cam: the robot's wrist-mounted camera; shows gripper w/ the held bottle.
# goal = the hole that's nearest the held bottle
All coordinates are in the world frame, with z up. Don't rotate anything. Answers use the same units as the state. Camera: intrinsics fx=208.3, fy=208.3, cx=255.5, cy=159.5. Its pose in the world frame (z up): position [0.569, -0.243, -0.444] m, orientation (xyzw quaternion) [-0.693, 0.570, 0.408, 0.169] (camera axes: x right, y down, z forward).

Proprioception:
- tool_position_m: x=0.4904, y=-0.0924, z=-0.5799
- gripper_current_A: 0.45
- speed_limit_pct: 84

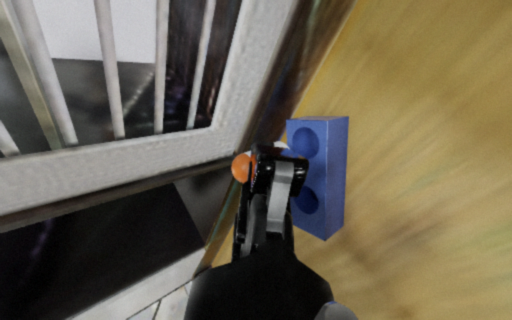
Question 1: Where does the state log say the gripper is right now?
x=0.4904, y=-0.0924, z=-0.5799
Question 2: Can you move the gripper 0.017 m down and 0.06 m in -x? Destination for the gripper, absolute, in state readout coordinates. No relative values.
x=0.4304, y=-0.0924, z=-0.5969
